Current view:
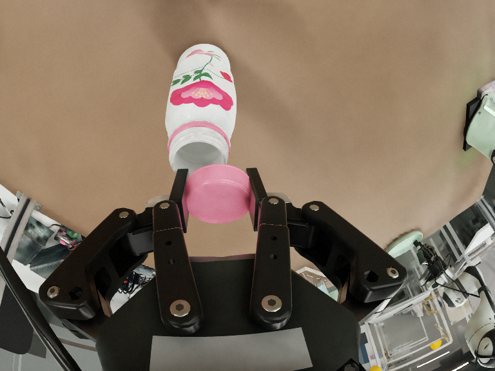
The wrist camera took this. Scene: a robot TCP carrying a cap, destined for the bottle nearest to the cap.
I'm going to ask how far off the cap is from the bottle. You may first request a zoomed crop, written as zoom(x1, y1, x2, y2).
zoom(130, 80, 310, 260)
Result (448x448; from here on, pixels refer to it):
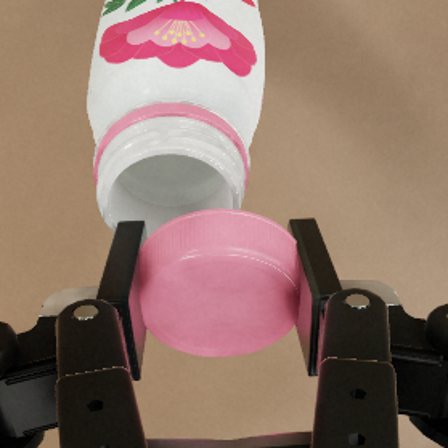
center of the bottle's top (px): (170, 205)
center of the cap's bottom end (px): (219, 272)
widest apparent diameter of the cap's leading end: 169 px
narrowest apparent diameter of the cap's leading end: 117 px
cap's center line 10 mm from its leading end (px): (221, 304)
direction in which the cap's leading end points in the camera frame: [-0.12, -0.71, 0.69]
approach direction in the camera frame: [-0.14, -0.71, 0.69]
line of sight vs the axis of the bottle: 40°
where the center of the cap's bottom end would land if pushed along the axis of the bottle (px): (217, 236)
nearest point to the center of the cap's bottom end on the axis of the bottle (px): (169, 242)
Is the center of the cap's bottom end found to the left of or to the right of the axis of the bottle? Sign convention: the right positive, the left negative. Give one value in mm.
12
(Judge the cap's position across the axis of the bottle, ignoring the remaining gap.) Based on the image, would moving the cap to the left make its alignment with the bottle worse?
No
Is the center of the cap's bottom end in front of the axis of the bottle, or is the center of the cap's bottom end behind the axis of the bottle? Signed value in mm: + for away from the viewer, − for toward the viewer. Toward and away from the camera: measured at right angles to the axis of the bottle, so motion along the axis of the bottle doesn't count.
11
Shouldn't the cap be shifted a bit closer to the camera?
Yes
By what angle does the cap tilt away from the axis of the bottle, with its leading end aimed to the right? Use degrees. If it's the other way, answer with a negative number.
1
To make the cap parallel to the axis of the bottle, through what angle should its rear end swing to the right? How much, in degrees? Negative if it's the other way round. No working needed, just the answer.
1
